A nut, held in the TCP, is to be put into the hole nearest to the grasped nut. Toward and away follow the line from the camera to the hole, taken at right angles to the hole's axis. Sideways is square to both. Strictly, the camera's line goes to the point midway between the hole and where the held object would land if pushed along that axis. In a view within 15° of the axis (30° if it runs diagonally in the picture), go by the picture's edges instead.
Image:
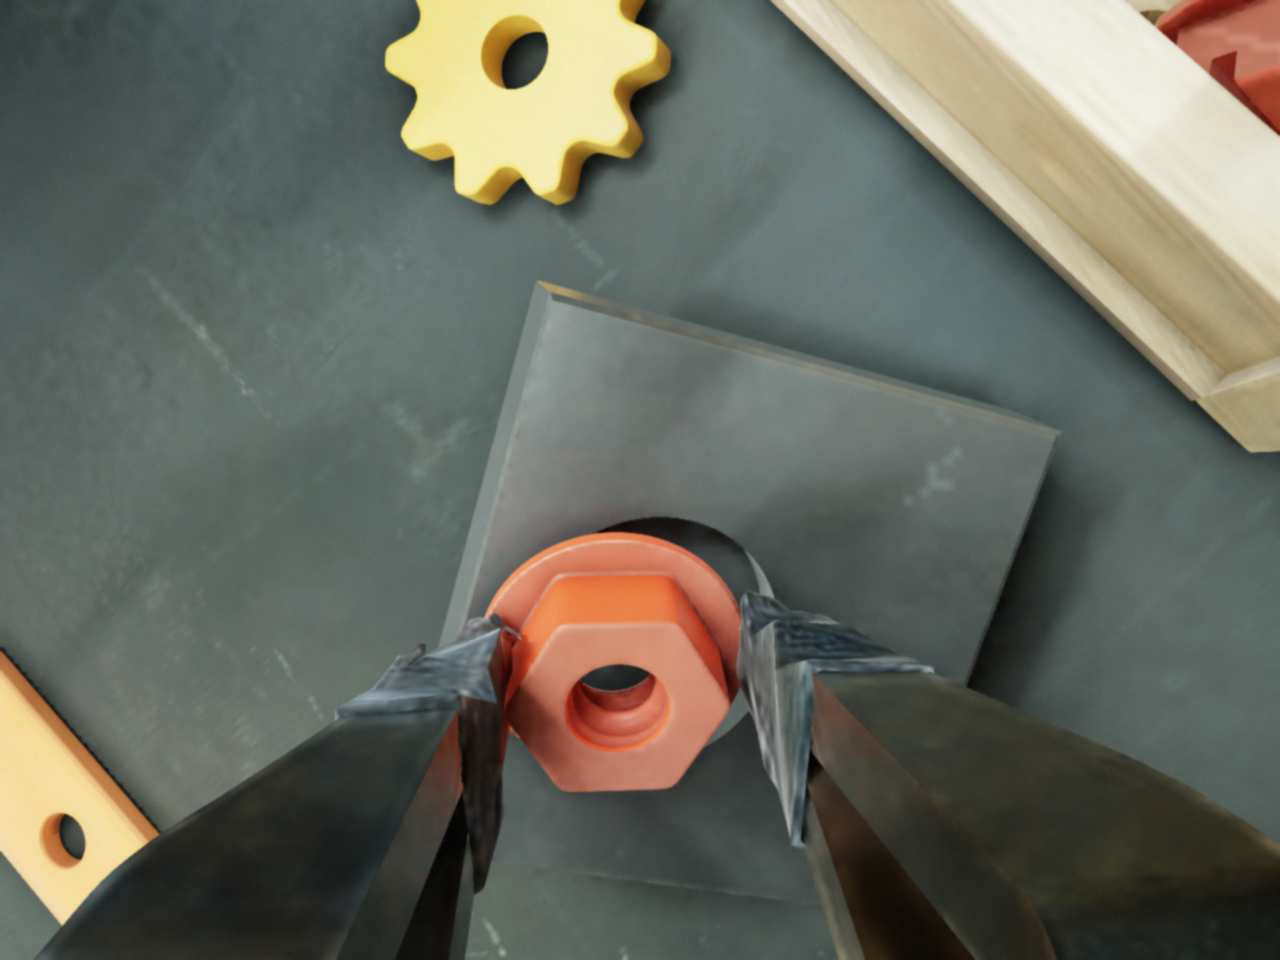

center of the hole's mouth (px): (650, 644)
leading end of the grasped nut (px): (612, 648)
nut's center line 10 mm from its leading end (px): (616, 692)
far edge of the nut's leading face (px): (664, 746)
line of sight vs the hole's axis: 27.2°
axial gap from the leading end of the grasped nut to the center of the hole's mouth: 10 mm
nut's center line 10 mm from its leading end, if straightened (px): (628, 682)
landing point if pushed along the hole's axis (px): (598, 617)

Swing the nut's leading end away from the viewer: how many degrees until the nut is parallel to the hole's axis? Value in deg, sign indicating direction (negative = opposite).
3.8

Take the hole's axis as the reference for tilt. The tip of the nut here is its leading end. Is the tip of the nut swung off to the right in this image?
Yes.

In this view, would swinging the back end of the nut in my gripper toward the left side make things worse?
Yes

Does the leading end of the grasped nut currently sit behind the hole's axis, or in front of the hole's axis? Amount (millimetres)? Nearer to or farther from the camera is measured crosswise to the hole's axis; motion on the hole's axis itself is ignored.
7 mm in front

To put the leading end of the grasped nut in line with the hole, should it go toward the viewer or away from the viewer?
away
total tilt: 11.5°
